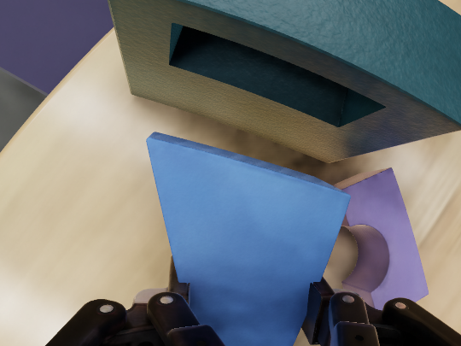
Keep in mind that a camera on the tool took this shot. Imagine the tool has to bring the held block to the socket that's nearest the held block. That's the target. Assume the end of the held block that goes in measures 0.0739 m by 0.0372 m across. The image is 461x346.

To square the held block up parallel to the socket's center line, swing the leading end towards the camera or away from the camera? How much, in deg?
14° away

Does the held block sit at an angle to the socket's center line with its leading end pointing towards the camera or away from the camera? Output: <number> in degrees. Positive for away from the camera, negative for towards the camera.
-14

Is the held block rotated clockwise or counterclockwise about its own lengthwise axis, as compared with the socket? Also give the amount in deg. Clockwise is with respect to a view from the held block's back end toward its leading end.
2° clockwise

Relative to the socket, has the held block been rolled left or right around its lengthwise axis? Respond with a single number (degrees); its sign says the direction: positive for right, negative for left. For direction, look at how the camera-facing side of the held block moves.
2

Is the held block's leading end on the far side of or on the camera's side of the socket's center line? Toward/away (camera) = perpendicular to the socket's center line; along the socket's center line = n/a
Far side

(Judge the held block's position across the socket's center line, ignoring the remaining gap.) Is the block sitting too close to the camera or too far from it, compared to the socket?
Too far
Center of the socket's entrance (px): (270, 80)
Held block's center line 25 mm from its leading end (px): (228, 221)
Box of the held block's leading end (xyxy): [146, 130, 352, 195]
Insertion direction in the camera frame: [0.31, -0.95, -0.05]
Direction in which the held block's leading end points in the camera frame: [0.25, -0.92, -0.29]
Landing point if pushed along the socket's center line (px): (267, 89)
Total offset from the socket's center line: 10 mm
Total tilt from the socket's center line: 14°
